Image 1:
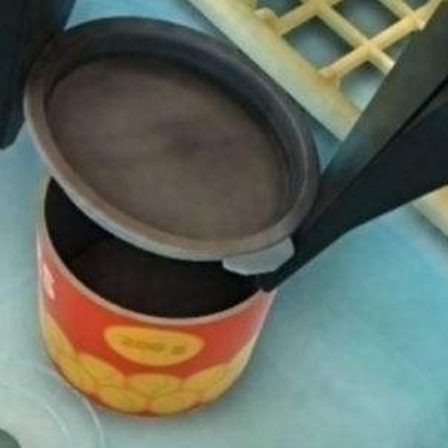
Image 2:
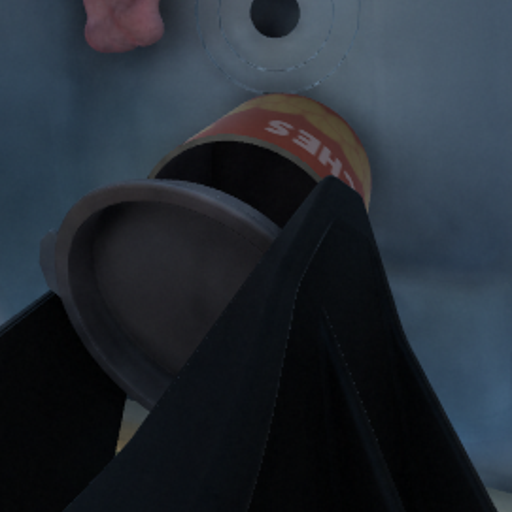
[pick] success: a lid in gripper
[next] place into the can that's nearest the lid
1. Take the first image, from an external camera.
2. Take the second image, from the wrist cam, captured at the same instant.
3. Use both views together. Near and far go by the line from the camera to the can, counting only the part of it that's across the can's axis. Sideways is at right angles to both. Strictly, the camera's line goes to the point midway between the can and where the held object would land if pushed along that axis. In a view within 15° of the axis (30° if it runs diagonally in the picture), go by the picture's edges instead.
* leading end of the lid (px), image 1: (171, 153)
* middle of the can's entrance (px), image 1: (170, 215)
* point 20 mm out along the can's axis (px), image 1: (180, 165)
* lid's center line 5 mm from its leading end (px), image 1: (177, 139)
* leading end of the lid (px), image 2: (203, 295)
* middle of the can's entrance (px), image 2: (238, 247)
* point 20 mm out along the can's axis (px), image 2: (210, 292)
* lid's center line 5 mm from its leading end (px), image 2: (192, 313)
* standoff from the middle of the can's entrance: 25.8 mm
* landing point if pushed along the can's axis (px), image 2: (240, 237)
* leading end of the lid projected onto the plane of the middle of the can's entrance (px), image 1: (158, 219)
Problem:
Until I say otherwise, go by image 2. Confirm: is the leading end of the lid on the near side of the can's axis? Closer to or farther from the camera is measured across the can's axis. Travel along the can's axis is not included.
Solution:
yes
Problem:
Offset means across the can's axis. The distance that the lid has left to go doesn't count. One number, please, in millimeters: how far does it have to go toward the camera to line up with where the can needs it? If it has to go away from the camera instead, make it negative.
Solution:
-3.0 mm
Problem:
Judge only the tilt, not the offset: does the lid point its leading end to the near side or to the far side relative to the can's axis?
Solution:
near side
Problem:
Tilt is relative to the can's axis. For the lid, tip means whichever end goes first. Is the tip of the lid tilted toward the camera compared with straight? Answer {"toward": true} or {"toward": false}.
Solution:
{"toward": true}
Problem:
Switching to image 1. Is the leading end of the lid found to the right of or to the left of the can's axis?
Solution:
left
